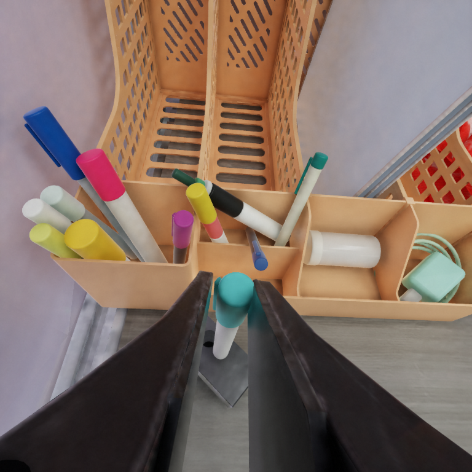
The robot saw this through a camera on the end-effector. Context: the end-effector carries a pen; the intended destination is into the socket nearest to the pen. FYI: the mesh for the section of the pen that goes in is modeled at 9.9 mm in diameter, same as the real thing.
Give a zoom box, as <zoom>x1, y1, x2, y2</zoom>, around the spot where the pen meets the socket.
<zoom>160, 310, 260, 410</zoom>
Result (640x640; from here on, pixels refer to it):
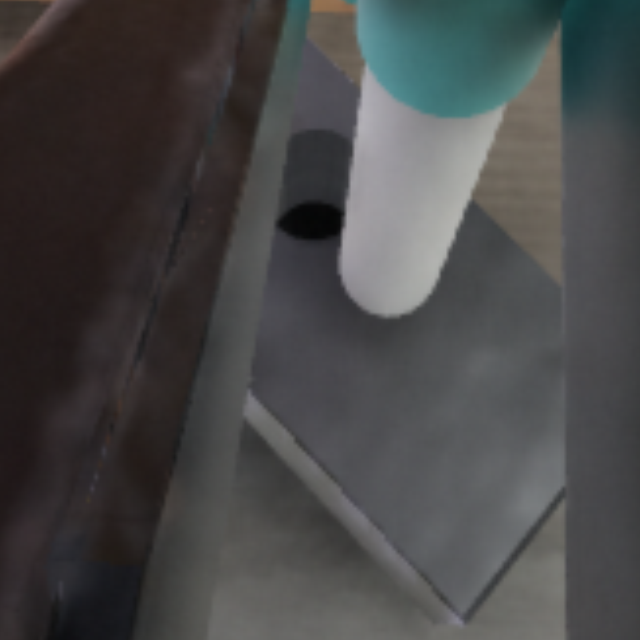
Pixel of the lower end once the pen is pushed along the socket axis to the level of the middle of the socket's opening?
(386, 273)
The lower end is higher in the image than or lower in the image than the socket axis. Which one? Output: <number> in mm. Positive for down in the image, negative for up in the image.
9
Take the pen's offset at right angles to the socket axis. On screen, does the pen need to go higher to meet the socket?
Yes
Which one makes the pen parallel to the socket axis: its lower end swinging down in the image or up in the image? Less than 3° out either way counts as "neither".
neither
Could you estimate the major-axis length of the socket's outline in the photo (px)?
113 px
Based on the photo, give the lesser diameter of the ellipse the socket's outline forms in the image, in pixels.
106 px
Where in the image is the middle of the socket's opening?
(315, 183)
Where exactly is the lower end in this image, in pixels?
(389, 264)
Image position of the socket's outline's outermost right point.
(368, 184)
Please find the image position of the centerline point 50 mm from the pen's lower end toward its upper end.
(420, 143)
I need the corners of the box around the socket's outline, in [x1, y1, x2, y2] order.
[261, 129, 368, 240]
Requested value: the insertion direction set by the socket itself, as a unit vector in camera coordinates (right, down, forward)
[-0.09, 0.53, 0.84]
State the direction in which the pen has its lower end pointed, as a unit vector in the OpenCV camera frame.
[-0.10, 0.54, 0.84]
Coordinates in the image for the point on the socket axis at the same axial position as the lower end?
(315, 173)
